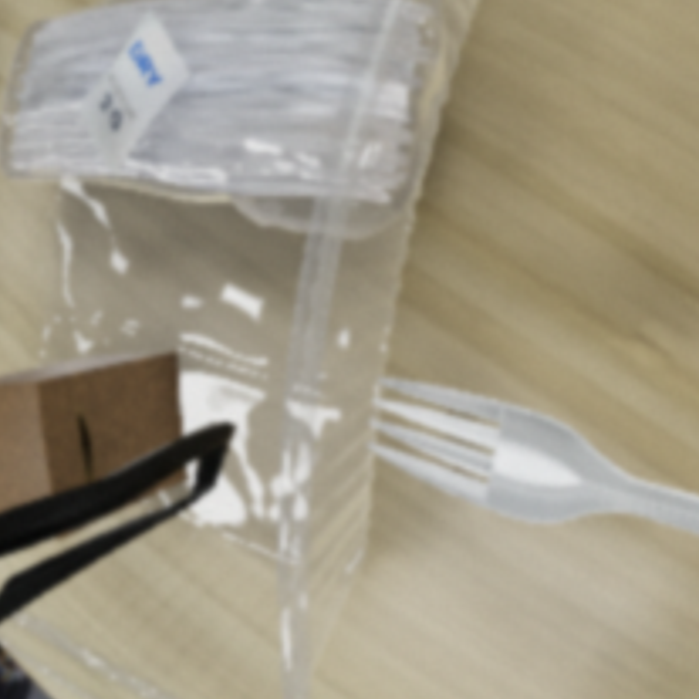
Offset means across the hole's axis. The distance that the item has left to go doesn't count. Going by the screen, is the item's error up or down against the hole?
The error is up on the screen.
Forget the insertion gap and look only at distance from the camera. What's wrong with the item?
Too close to the camera.
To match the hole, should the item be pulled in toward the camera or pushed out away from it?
Pushed out
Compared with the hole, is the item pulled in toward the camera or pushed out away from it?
Pulled in
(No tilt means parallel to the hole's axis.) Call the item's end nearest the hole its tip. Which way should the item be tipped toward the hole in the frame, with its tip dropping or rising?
dropping
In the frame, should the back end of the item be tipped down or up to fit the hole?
up
